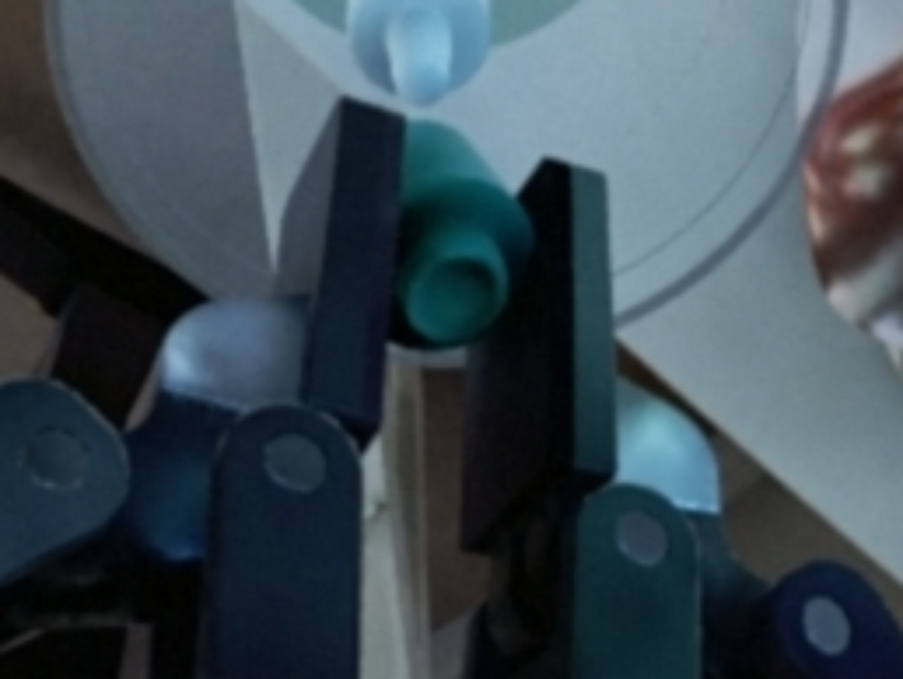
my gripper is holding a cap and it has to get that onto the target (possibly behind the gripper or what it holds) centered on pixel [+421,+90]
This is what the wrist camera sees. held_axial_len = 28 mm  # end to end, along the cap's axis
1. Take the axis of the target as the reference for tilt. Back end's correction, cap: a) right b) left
b
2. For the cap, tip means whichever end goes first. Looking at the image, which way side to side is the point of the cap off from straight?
Left
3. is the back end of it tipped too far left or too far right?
right
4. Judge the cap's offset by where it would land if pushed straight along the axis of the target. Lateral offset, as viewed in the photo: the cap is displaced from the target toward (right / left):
Left
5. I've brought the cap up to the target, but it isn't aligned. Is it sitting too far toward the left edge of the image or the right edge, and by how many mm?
The left edge, 1.7 mm
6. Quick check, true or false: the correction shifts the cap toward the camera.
True
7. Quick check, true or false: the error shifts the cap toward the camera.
False
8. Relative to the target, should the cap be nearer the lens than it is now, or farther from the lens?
Nearer
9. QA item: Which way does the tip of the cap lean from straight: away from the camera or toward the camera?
The tip leans 8° away from the camera.
